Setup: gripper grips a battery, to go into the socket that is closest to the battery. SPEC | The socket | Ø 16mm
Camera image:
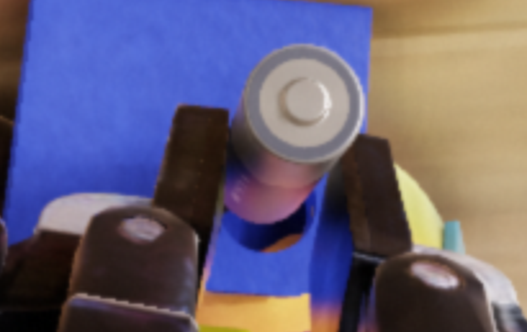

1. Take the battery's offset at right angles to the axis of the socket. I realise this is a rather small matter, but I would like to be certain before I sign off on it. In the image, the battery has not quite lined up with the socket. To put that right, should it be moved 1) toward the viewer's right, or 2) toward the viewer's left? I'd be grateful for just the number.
1
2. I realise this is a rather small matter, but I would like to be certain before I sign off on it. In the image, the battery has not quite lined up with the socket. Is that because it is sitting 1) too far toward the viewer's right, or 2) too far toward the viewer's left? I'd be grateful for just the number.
2
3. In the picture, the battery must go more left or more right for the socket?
More right
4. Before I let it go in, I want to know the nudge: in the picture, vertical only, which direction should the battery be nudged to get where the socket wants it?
Down
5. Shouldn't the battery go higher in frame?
No
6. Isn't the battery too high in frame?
Yes
